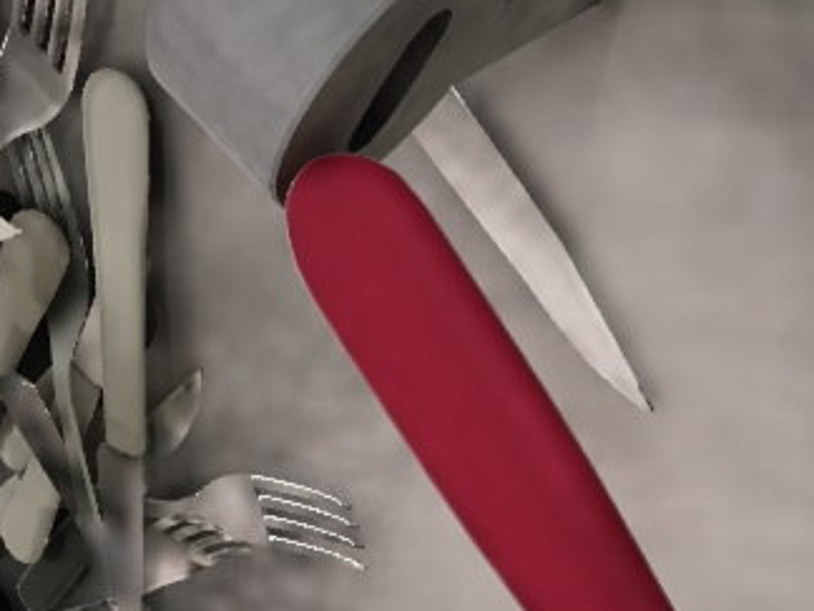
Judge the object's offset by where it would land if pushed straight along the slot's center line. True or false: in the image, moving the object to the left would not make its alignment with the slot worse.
False

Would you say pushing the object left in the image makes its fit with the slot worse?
Yes

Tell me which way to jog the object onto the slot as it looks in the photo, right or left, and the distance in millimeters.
Right, 13.9 millimeters

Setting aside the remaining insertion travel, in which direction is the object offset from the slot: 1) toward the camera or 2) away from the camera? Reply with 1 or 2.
1

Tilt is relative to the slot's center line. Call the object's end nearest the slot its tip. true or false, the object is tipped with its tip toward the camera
false

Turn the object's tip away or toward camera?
toward

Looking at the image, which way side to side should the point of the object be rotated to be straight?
Left

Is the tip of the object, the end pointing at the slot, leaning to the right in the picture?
Yes
